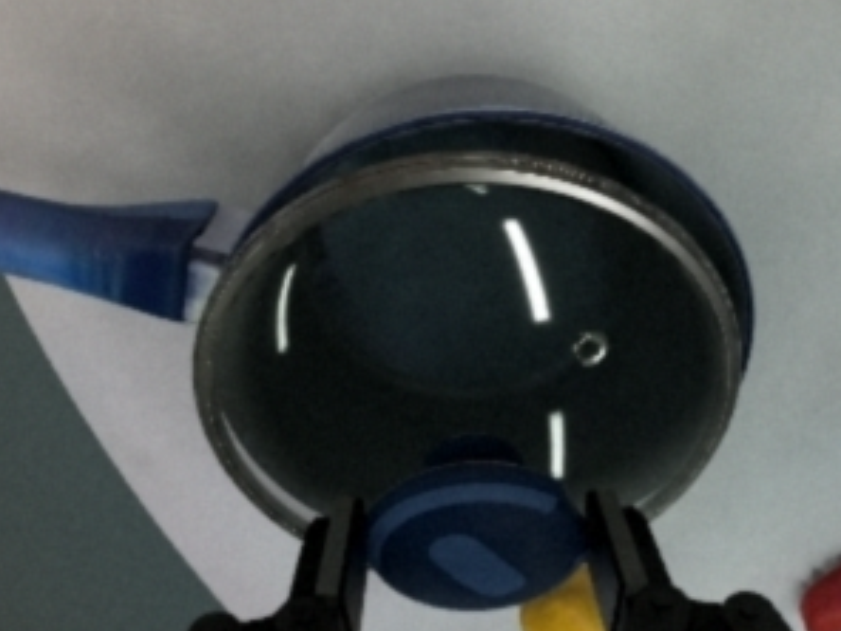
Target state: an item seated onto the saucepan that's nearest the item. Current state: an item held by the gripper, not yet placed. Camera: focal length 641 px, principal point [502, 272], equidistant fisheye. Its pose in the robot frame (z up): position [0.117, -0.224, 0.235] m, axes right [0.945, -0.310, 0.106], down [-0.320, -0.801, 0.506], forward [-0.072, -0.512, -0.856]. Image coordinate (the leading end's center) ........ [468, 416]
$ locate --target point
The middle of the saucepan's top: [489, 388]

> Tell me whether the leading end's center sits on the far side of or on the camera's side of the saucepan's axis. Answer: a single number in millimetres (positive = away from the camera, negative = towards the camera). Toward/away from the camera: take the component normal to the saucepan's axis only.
8.5
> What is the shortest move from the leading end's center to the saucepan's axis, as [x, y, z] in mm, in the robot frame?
[9.3, 6.3, 0.0]
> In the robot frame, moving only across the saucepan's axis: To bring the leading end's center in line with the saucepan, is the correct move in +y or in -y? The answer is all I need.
+y
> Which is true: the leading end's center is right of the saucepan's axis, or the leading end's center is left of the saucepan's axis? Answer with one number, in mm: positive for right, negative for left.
-7.4
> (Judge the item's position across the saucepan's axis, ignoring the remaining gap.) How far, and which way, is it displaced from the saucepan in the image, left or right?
7.4 mm left
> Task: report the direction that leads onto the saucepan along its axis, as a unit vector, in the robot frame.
[0.00, 0.00, -1.00]
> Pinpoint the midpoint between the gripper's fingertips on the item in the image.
[476, 526]
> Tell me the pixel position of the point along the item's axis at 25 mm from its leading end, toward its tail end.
[472, 476]
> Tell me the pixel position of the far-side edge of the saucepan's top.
[506, 549]
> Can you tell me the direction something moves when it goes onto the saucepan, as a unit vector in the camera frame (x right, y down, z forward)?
[-0.11, -0.51, 0.86]
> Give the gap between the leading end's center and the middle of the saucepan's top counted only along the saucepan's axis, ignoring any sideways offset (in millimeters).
2.4
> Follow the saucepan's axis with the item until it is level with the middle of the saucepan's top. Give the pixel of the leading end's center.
[468, 411]
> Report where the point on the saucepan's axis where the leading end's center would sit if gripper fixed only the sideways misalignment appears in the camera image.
[490, 393]
